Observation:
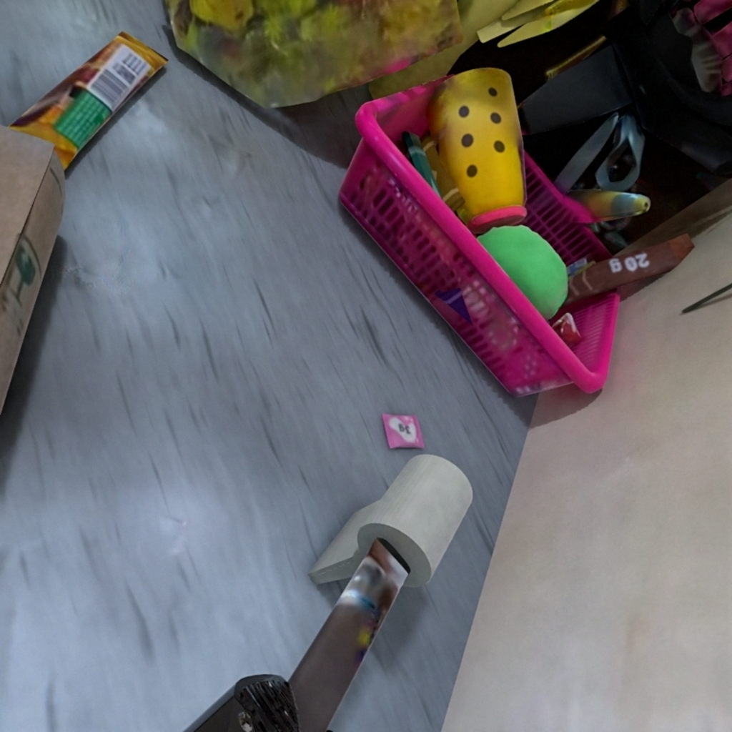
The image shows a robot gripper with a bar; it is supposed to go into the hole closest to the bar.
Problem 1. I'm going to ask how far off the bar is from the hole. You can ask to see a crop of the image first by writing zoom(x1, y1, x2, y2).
zoom(170, 452, 450, 732)
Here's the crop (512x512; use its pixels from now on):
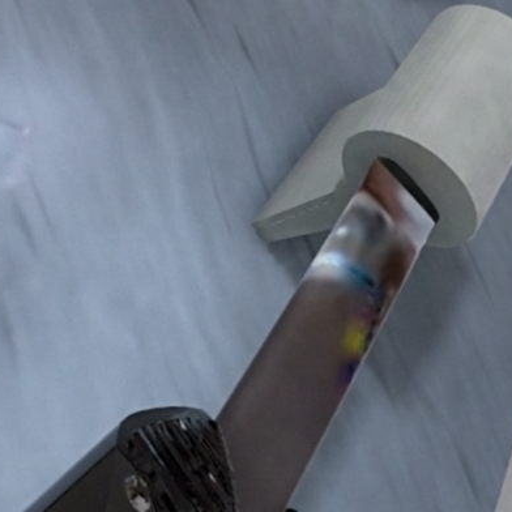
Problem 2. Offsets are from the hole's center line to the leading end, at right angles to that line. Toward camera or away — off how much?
4.5 mm toward the camera.
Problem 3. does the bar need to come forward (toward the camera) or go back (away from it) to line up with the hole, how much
back, 4.5 mm
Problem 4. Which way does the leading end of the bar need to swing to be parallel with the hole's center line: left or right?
Right
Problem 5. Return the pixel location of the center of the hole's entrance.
[406, 190]
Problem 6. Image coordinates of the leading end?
[405, 190]
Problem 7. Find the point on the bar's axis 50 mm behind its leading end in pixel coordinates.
[301, 373]
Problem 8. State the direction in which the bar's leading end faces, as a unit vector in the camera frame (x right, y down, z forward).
[0.47, -0.48, 0.74]
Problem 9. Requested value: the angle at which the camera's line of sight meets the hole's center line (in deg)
57°
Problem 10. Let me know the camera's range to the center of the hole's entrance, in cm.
25.1 cm
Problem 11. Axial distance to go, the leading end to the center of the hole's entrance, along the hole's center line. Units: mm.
3.2 mm
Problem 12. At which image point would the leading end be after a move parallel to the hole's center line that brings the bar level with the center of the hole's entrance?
[411, 180]
